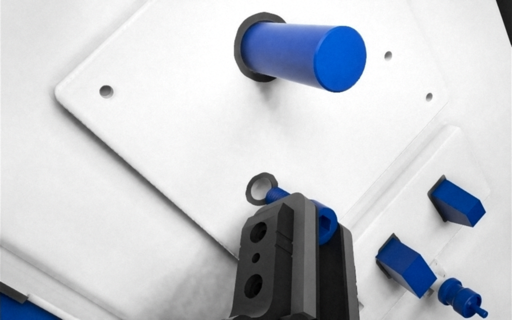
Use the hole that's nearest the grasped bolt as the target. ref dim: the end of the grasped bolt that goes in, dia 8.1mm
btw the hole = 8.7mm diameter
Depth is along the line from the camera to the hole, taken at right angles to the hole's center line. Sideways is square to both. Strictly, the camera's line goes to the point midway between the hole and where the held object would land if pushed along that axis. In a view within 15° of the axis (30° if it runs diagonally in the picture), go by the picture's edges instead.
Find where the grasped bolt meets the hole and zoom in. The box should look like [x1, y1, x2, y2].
[200, 140, 300, 240]
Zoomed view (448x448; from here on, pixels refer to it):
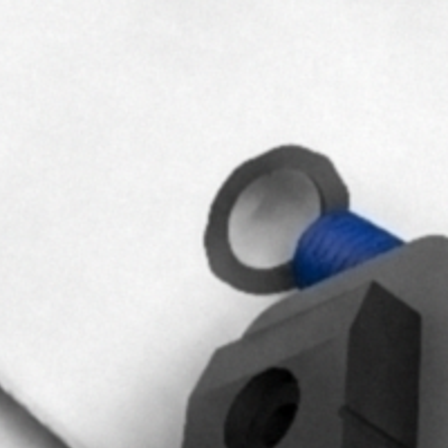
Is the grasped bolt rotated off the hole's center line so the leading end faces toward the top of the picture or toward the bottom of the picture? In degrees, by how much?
Down, 3°
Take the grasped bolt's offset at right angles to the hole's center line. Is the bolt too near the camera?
No
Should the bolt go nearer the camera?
Yes
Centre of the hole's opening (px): (277, 221)
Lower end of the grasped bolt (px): (334, 258)
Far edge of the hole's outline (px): (313, 248)
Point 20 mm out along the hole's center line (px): (406, 319)
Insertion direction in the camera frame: [-0.45, -0.29, 0.85]
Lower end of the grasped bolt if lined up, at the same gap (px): (284, 226)
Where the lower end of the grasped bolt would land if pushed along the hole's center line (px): (327, 253)
